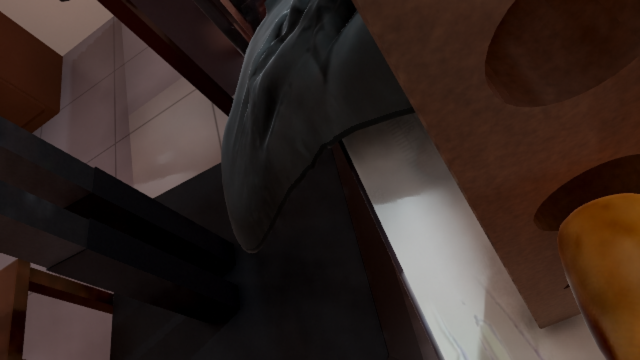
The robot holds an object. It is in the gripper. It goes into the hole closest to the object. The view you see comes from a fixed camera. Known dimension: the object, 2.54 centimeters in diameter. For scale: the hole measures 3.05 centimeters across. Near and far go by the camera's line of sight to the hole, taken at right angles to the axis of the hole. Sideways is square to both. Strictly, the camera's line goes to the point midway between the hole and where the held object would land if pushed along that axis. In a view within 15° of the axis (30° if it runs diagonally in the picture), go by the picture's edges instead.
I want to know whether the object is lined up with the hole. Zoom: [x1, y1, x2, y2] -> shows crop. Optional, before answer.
[430, 80, 640, 290]
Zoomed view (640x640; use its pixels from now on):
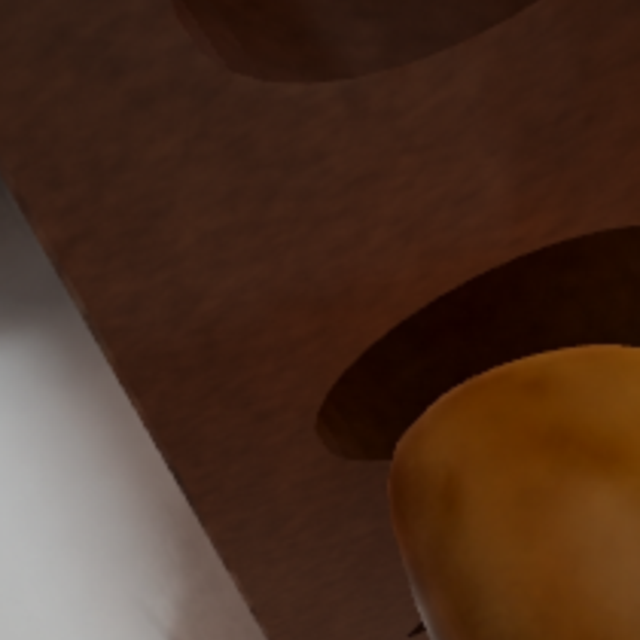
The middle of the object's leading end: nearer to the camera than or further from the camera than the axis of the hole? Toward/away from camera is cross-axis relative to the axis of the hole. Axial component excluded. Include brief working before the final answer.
Leading end at [528, 384], hole at [502, 354]
Gap along the axis ≈ 4.0 mm
Pushed straight in, it lands at [498, 342]
Its miss has a component of 12.0 px nearer to the camera
Scale that way ≈ 4.95 px/mm
Offset = 12.0 / 4.95 = 2.4 mm
So: Nearer
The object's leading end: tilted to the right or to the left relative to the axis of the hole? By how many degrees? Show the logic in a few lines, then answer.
Leading end at [528, 384]
10 mm back along its center line: [581, 503]
If it were straight, that would be at [609, 494]
The difference has a component of 28.6 px to the left
At about 15.25 px/mm, that's 28.6 / 15.25 = 1.9 mm
Its tail end leans asin(1.9 / 10) = 11° that way, so its leading end points to the right
So: 11° right
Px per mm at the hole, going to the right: 13.9
